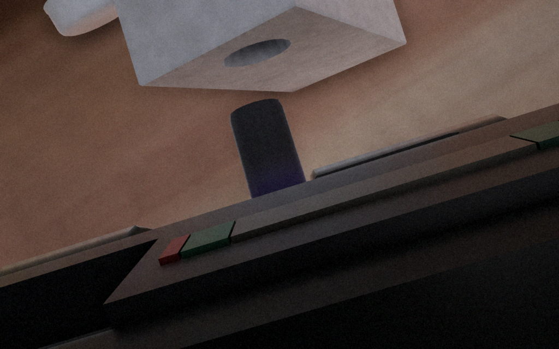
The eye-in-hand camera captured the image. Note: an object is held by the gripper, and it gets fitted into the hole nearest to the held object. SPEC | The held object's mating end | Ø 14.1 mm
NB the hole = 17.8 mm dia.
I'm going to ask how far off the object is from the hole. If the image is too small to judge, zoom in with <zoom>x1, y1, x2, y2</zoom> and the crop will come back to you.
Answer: <zoom>110, 0, 360, 250</zoom>
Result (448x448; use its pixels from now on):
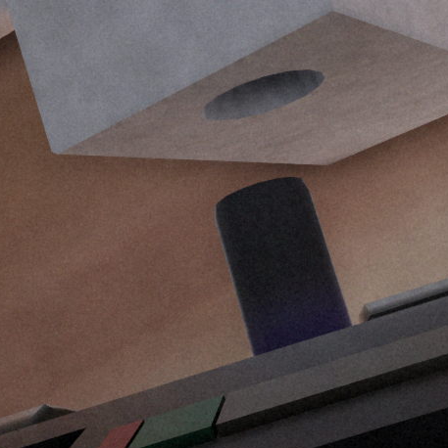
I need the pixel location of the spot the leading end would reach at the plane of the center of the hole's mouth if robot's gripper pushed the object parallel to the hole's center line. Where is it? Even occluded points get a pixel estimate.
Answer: [231, 105]
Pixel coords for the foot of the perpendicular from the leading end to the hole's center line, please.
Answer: [291, 185]
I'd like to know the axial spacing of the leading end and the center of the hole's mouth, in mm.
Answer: 13 mm
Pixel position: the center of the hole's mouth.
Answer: [263, 96]
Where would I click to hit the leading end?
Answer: [259, 195]
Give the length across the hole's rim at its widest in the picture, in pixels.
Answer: 129 px
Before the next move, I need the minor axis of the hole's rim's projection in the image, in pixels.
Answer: 34 px
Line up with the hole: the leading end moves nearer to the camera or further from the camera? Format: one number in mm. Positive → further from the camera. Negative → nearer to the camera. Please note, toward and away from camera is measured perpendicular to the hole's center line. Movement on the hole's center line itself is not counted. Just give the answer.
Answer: 0
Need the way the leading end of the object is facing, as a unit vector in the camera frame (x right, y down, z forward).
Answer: [-0.30, -0.95, 0.12]
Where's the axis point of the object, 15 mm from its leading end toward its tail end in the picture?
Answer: [291, 296]
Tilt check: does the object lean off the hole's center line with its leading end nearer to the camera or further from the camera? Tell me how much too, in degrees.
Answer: Further, 5°
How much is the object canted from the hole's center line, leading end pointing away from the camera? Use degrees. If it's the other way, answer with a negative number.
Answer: 5
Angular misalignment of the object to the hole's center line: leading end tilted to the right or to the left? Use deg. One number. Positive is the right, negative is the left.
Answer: 0
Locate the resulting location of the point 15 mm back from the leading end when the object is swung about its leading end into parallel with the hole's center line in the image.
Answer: [291, 297]
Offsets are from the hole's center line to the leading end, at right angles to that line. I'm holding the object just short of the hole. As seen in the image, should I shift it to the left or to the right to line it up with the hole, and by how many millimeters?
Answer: To the right, 5 mm
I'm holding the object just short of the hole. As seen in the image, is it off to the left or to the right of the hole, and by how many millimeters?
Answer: To the left, 5 mm
